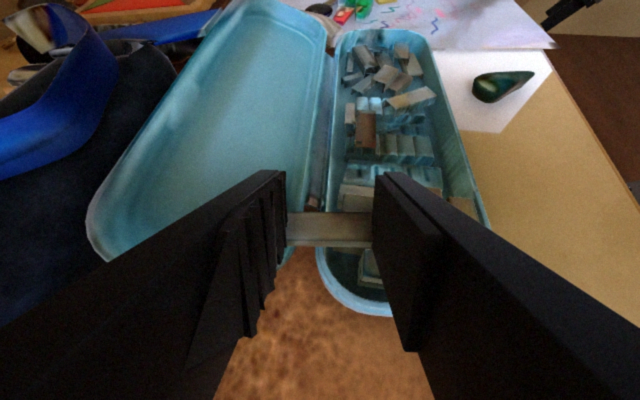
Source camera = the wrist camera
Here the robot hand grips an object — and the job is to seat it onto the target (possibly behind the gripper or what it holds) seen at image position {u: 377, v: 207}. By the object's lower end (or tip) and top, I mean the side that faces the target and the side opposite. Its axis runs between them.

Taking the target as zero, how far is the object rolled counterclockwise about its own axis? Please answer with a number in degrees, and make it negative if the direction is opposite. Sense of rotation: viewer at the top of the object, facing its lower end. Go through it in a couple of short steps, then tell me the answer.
Across its lower end, its midline runs from (288, 231) to (370, 232)
Matched to the target, that would run from (289, 226) to (370, 238)
So it's rolled about 9° counterclockwise
So: 9
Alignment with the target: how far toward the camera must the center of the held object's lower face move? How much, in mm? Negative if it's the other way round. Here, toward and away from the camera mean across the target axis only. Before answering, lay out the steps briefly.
Lower end at (328, 232), target at (377, 207)
Gap along the axis ≈ 7.3 mm
Pushed straight on, it lands at (328, 239)
Its miss has a component of 42.2 px toward the camera
Scale that way ≈ 2.02 px/mm
Offset = 42.2 / 2.02 = 20.9 mm
So: -20.9
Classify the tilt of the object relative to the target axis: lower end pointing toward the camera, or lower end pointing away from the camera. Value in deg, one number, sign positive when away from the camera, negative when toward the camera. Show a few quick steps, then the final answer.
Lower end at (328, 232)
10 mm back along its center line: (329, 221)
If it were straight, that would be at (329, 221)
The difference has a component of 0.2 px toward the camera
At about 2.51 px/mm, that's 0.2 / 2.51 = 0.1 mm
Its top leans asin(0.1 / 10) = 1° that way, so its lower end points away from the camera
So: 1
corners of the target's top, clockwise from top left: (343, 191), (414, 201), (415, 224), (340, 213)
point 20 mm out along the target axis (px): (387, 182)
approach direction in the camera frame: [0.03, 0.51, 0.86]
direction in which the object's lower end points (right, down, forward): [0.03, 0.51, 0.86]
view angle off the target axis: 31°
